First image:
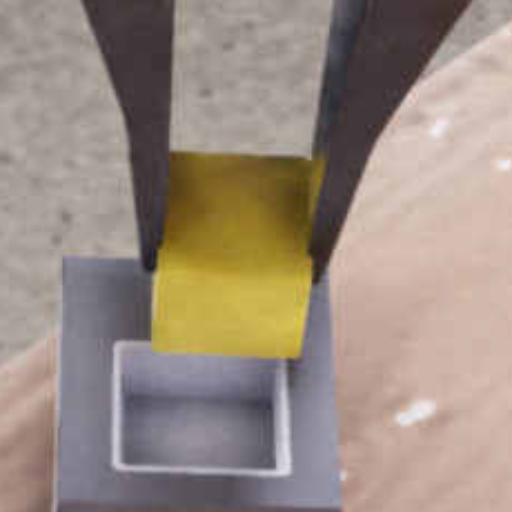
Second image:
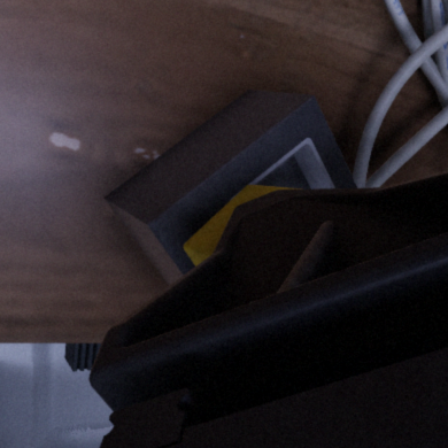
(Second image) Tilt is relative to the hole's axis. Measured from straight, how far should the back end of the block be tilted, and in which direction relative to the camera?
6°, toward the camera

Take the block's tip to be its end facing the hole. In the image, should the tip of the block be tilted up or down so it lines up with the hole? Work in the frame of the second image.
up

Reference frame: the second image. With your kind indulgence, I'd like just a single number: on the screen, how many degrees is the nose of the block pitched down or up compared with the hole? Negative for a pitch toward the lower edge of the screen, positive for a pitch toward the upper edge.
-9°

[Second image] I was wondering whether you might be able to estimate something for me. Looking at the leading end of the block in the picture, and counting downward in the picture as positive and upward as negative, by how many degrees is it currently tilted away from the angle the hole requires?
+9°

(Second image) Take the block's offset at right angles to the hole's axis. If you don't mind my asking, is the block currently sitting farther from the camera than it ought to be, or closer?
closer

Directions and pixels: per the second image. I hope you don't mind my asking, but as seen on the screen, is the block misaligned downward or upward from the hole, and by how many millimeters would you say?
Downward, 15.8 mm

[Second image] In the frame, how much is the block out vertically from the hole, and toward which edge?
15.8 mm, toward the bottom edge

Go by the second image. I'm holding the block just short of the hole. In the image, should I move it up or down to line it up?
up
